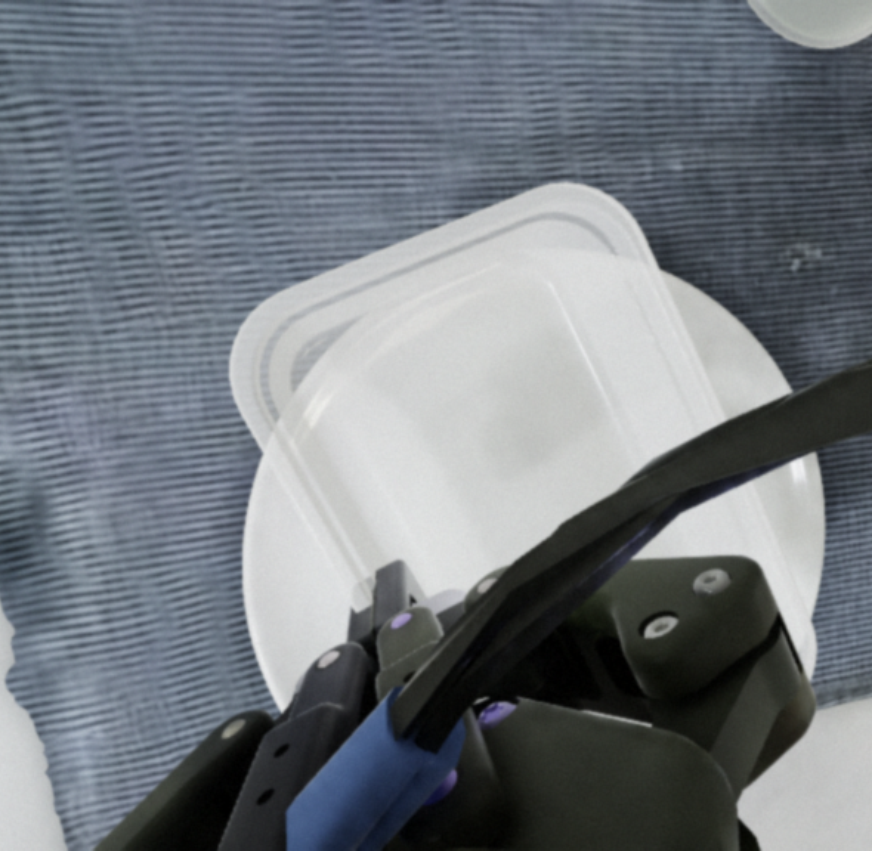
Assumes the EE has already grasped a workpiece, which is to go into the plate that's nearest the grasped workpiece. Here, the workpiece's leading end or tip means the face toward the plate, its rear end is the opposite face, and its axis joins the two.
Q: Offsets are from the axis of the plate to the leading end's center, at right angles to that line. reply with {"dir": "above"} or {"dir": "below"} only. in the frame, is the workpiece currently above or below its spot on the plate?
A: {"dir": "above"}
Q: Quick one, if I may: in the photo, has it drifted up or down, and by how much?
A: Up, 20 mm
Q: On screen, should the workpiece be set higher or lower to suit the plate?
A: lower
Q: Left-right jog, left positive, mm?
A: -19 mm
